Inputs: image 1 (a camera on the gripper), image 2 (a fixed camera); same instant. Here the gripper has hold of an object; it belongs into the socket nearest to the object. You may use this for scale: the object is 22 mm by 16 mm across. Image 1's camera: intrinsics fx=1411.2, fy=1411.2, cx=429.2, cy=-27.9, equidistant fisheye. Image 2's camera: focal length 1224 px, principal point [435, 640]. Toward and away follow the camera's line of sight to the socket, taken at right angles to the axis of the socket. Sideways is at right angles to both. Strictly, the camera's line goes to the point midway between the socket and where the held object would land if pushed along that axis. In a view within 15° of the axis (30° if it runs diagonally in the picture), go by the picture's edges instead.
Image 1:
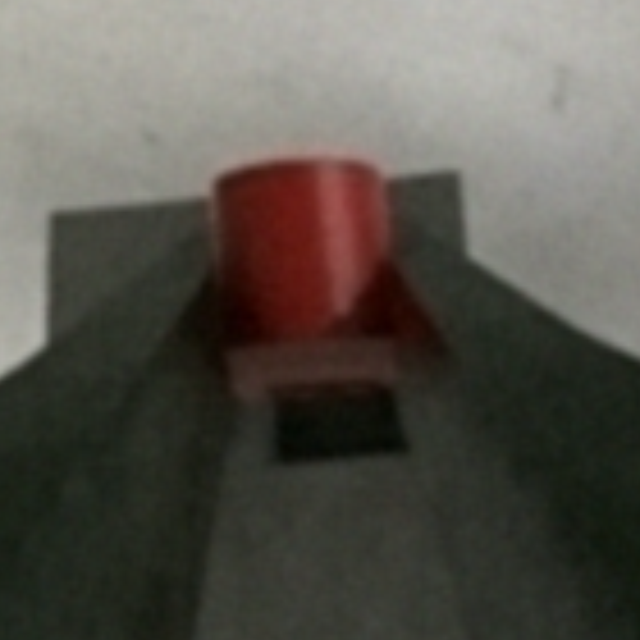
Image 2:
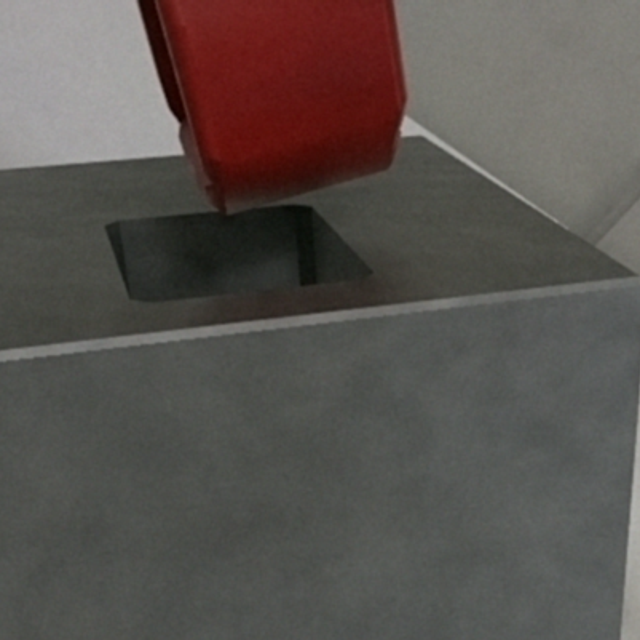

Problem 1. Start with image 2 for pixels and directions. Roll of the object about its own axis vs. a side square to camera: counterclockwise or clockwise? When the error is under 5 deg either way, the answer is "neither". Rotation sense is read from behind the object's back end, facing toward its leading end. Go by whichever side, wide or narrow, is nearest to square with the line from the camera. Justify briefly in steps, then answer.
Across its leading end, its midline runs from [201, 198] to [386, 147]
Square to the camera, that would run from [200, 193] to [389, 152]
So it's rolled about 9° counterclockwise
Answer: counterclockwise
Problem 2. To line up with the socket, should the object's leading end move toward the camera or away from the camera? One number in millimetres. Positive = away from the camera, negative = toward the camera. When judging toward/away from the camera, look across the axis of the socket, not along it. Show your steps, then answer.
Image 2: leading end at [294, 173], socket at [230, 247]
Image 1: leading end at [319, 333], socket at [330, 388]
Let g be the gap along the axis, d the offset away from image 2's camera, and s the offset to the right in image 2
s ≈ 5.9 mm
In image 2 it looks 5.5 mm out along the axis: 0.97 g + 0.26 d - 0.01 s = 5.5
In image 1 it looks 2.6 mm across the axis (right is positive): -0.8 d + 0.6 s = 2.6
Solving: g = 5.4 mm, d = 1.2 mm
Answer: -1.2
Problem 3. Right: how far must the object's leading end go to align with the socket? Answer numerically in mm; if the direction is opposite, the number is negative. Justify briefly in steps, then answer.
Leading end at [294, 173], socket at [230, 247]
Gap along the axis ≈ 5.4 mm
Pushed straight in, it lands at [300, 240]
Its miss has a component of 69.9 px right
Scale that way ≈ 11.92 px/mm
Offset = 69.9 / 11.92 = 5.9 mm
Answer: -5.9
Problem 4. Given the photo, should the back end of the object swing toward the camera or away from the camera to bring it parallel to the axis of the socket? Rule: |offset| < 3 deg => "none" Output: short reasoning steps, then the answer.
If it were straight, the object would be seen about 78° from end-on
It's seen about 69° from end-on
Its back end leans 78 - 69 = 9° toward the camera, so its leading end points away from the camera
Answer: away
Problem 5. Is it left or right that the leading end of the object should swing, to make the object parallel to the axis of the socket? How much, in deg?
left, 9 deg
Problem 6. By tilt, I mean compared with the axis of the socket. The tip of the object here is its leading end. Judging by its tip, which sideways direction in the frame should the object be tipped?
Left
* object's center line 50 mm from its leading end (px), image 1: [303, 265]
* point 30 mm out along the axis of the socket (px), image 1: [287, 321]
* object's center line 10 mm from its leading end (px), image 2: [266, 45]
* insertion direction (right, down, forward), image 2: [0.02, 0.84, 0.55]
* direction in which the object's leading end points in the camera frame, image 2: [0.14, 0.72, 0.67]
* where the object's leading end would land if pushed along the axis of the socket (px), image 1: [326, 344]
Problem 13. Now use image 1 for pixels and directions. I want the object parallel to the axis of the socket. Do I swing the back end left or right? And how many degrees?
left, 2 deg
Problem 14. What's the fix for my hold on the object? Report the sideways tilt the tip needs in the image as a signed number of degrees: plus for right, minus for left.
2°
